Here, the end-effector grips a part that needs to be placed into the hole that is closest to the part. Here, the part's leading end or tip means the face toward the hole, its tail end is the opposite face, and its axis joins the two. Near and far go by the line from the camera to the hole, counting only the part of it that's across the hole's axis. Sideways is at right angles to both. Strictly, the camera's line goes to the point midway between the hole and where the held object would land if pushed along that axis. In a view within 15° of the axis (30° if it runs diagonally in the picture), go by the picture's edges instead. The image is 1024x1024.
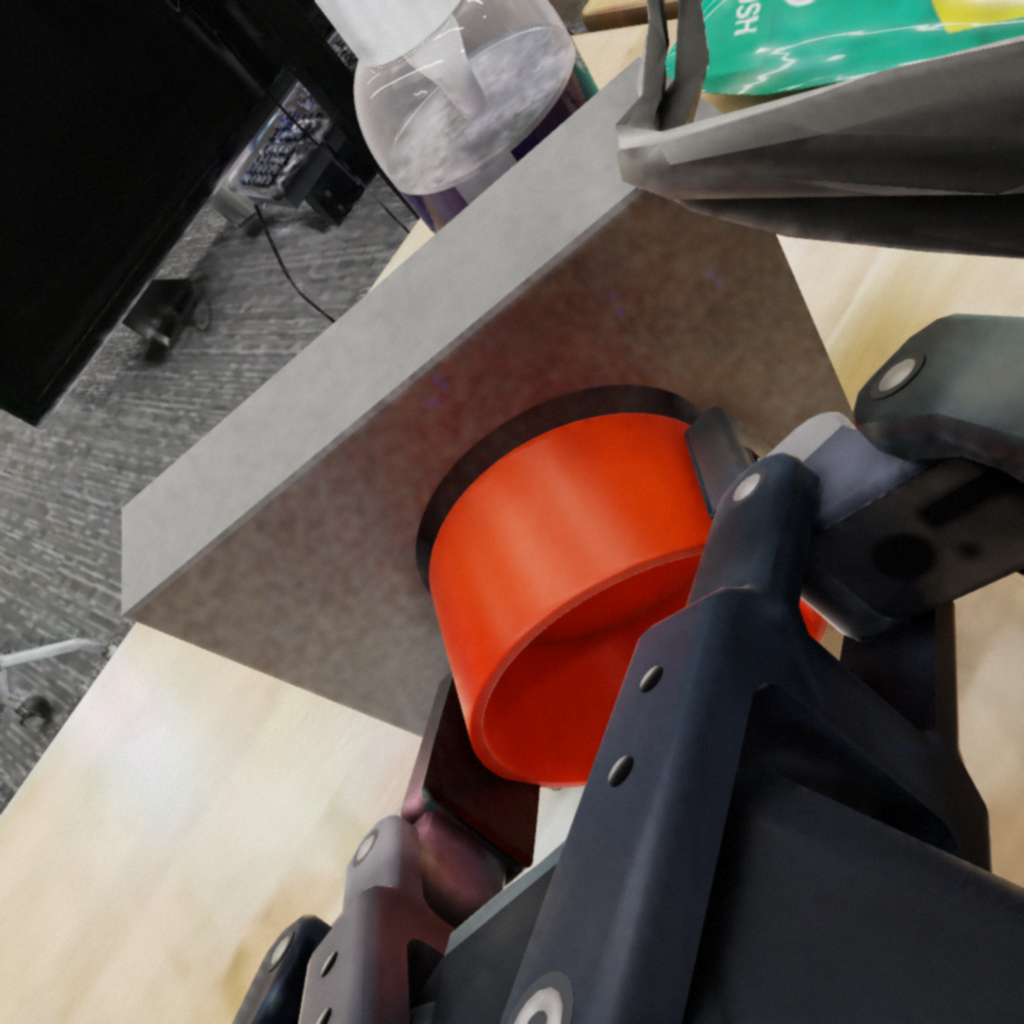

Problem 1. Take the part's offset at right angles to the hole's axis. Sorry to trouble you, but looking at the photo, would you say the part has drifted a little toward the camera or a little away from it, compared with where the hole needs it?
away

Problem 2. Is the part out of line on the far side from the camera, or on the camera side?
On the far side from the camera, 1 mm.

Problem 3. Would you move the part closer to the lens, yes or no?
Yes
